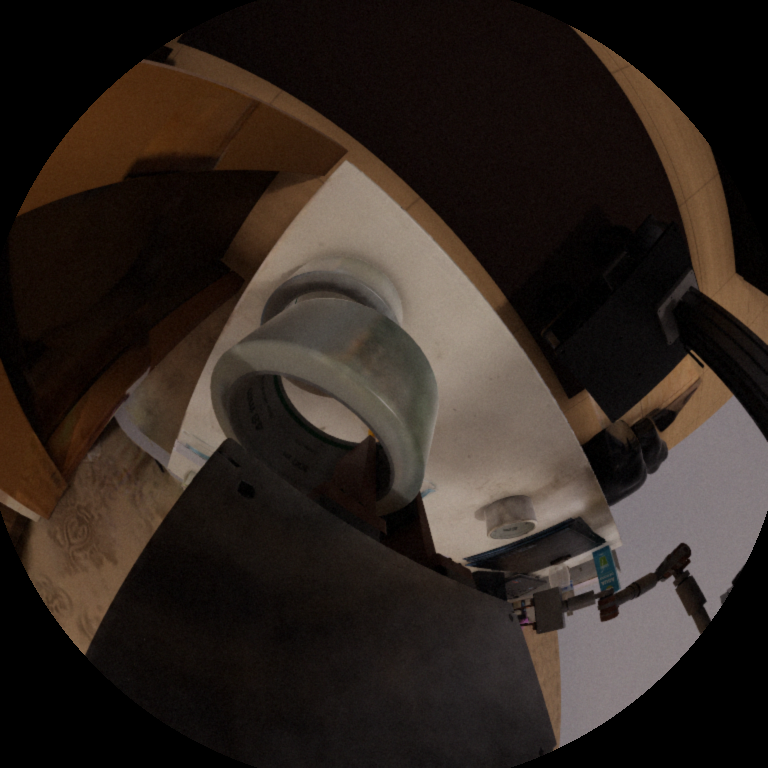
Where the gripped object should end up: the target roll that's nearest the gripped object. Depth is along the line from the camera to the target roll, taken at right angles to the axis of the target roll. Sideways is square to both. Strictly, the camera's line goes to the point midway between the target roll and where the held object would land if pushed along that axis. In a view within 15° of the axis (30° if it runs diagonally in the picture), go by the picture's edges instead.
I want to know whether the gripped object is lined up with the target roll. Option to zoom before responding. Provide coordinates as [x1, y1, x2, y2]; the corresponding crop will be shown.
[190, 160, 530, 500]
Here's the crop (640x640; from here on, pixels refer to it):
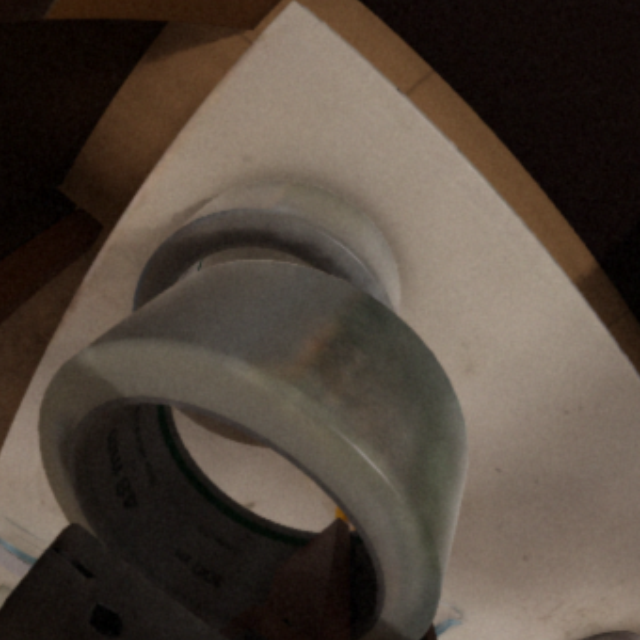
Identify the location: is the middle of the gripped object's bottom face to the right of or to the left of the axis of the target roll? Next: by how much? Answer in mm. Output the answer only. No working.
right, 18.6 mm
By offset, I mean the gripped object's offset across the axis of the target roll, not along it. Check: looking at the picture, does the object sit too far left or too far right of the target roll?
Too far right
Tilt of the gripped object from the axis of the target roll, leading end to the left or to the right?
right
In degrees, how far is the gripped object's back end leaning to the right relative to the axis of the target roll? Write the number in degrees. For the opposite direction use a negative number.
-12
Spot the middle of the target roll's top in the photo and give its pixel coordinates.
(257, 345)
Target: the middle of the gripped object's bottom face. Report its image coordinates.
(284, 435)
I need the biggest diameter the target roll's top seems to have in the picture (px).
273 px
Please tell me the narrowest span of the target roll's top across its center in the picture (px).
232 px
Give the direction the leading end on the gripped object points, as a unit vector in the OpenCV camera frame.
[0.27, -0.56, 0.78]
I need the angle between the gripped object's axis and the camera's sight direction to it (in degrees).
44 degrees
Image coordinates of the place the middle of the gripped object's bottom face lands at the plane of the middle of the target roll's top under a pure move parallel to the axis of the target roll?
(309, 349)
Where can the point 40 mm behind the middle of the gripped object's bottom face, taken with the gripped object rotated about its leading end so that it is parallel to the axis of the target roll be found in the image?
(255, 543)
